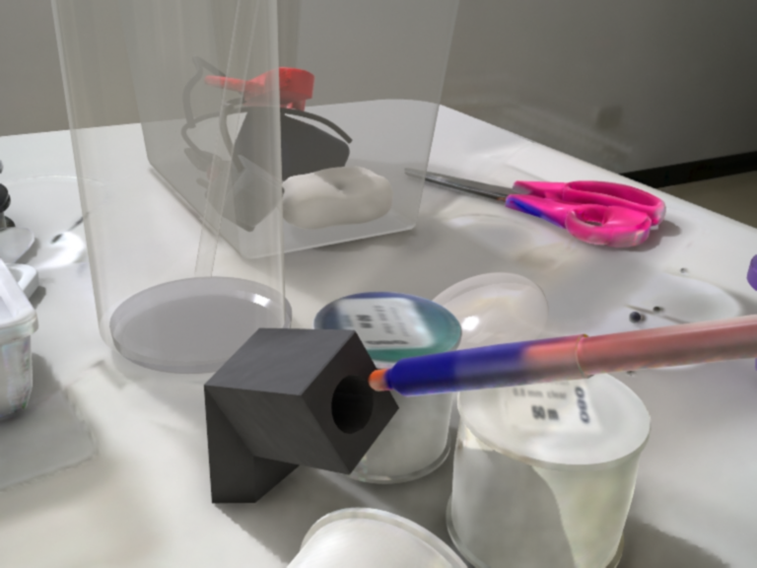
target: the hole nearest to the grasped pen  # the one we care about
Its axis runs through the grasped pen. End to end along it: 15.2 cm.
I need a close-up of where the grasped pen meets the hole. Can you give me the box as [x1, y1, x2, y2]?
[300, 300, 470, 470]
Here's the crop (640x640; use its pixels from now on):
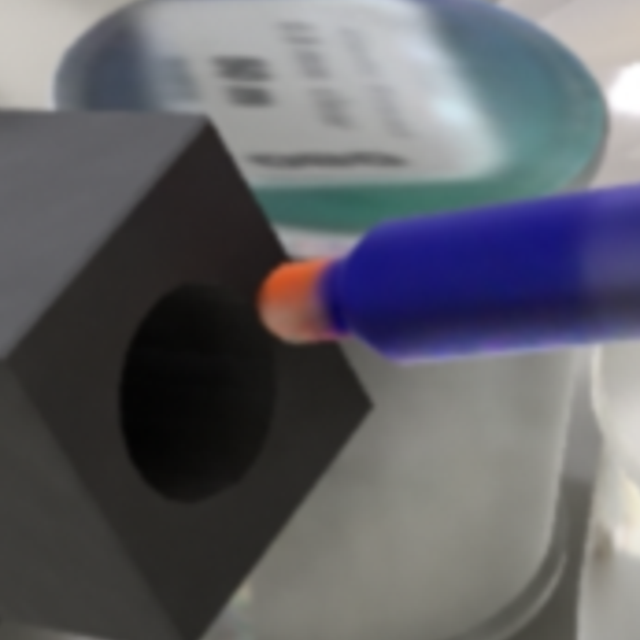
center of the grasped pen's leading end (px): (276, 304)
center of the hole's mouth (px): (199, 391)
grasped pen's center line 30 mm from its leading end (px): (611, 267)
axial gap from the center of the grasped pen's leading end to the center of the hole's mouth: 3 mm
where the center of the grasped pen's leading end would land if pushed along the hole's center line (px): (246, 302)
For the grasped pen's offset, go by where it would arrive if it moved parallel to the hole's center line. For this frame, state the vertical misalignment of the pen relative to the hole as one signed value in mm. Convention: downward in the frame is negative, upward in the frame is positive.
+7 mm
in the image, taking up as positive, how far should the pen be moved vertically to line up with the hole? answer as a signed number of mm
-7 mm
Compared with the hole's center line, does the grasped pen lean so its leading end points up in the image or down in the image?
down
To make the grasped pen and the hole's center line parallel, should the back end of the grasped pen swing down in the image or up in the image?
down
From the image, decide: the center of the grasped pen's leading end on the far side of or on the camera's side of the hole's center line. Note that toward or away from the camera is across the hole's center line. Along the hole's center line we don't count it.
far side
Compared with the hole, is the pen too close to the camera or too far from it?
Too far
